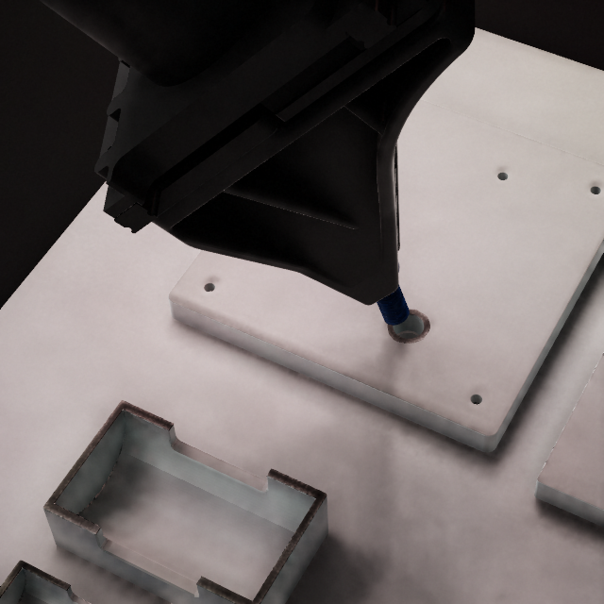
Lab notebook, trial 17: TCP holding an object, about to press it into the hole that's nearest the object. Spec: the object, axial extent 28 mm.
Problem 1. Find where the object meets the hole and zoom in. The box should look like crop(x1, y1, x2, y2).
crop(350, 270, 450, 370)
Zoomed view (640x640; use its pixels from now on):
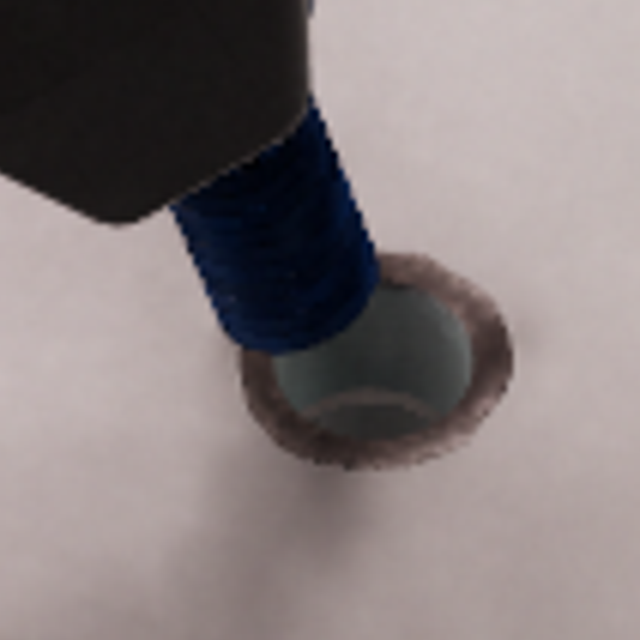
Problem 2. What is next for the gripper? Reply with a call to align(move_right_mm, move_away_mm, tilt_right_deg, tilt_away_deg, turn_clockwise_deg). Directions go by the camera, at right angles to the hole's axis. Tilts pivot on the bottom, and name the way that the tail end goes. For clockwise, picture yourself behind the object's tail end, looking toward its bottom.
align(3.6, 0.8, 15, -3, 0)
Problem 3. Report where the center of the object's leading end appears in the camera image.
[298, 289]
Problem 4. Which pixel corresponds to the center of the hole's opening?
[373, 359]
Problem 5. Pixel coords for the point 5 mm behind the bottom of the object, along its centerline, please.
[270, 222]
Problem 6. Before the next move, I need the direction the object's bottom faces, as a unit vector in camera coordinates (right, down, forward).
[0.30, 0.62, 0.72]
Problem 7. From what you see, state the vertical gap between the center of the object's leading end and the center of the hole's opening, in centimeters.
0.65 cm
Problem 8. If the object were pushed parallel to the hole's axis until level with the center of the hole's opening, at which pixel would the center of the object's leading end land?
[296, 371]
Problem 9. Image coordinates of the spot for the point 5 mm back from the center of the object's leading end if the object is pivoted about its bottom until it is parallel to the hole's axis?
[299, 224]
